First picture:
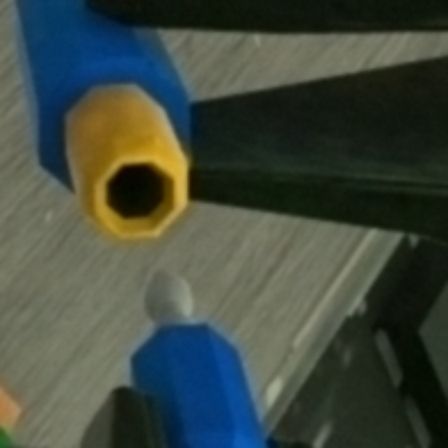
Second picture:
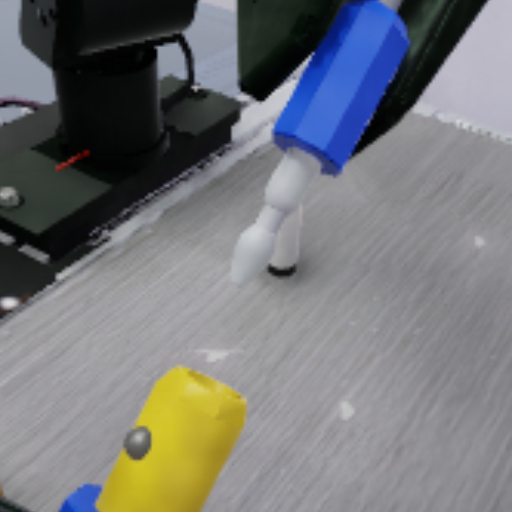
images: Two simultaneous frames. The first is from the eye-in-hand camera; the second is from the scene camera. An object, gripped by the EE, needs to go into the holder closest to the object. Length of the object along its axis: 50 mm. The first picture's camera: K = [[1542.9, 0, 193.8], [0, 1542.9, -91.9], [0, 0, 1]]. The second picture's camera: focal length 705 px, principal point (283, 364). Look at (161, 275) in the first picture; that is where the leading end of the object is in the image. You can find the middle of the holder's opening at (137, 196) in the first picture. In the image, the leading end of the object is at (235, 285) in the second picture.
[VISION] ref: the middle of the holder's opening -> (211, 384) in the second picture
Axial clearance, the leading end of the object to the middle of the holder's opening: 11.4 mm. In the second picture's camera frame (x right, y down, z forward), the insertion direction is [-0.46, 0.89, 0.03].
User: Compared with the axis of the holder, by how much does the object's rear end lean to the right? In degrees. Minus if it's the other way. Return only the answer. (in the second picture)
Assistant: 1

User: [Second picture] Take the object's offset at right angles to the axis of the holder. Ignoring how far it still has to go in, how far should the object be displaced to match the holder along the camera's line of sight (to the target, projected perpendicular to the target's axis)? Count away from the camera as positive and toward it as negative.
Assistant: -1.5 mm

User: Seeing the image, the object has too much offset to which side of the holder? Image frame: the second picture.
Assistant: The left

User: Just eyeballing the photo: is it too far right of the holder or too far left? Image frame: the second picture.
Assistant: It's too far left.
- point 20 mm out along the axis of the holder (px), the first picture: (161, 293)
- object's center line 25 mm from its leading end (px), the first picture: (196, 425)
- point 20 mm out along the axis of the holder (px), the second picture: (291, 229)
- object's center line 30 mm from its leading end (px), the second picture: (359, 55)
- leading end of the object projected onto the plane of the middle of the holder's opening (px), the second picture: (190, 373)
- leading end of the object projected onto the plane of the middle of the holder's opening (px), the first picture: (147, 221)

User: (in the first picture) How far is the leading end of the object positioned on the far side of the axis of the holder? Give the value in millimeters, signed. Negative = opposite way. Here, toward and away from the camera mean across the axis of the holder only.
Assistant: 3.1

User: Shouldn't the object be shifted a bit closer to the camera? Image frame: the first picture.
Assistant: Yes
